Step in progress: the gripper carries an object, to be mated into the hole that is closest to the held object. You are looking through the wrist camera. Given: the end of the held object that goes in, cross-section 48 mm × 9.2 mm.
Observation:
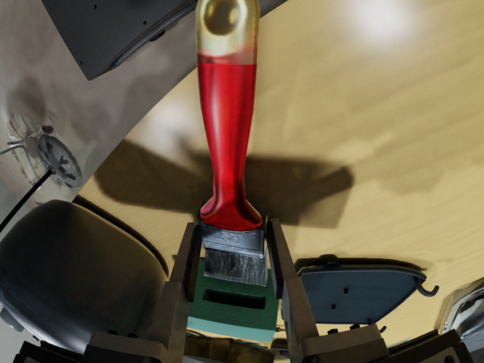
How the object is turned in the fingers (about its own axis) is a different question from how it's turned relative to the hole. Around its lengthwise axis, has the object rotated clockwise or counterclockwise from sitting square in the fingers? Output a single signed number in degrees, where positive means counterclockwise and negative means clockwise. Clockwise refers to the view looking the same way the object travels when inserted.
-13.2
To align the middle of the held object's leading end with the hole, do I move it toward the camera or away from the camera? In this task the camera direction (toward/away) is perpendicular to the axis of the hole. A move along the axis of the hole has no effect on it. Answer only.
toward
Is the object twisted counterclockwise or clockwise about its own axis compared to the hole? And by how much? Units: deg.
clockwise, 1.5°
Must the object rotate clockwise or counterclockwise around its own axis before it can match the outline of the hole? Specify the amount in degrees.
counterclockwise, 1.5°
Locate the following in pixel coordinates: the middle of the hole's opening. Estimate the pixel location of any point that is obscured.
(234, 298)
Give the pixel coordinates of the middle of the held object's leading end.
(235, 276)
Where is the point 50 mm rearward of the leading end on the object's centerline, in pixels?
(232, 239)
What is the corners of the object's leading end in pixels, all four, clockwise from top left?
(207, 266), (267, 276), (265, 286), (203, 275)
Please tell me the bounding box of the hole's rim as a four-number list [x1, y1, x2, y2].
[201, 287, 266, 309]
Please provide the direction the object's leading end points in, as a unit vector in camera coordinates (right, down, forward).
[0.02, 0.76, 0.65]
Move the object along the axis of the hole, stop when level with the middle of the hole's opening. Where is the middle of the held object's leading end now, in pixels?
(236, 286)
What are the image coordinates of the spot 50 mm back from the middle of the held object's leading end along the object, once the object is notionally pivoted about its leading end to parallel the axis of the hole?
(232, 238)
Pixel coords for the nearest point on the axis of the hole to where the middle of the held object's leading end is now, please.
(233, 290)
